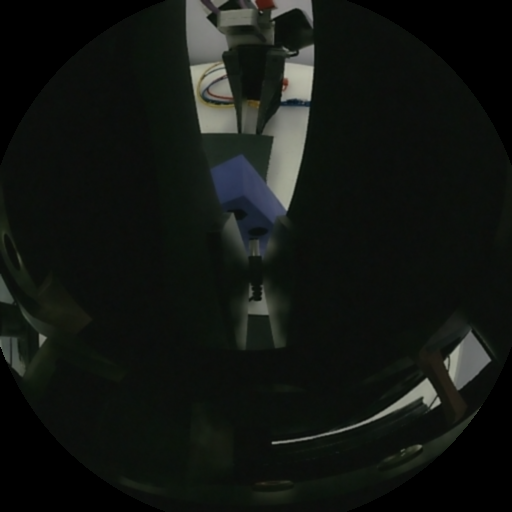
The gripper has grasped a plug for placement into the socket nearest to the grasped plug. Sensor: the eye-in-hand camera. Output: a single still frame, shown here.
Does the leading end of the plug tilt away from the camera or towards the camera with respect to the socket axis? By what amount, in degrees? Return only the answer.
towards, 18°

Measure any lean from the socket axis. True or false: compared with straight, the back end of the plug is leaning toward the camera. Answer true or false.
false
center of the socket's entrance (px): (258, 231)
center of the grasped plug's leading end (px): (253, 238)
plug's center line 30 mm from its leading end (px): (256, 290)
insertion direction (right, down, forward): [-0.07, -0.96, 0.28]
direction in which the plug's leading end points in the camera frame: [-0.06, -1.00, -0.02]
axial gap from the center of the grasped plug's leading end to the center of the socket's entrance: 0.0035 m
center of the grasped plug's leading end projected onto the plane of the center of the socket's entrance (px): (253, 232)
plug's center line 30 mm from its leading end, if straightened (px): (257, 291)
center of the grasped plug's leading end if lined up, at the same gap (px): (258, 237)
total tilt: 18°
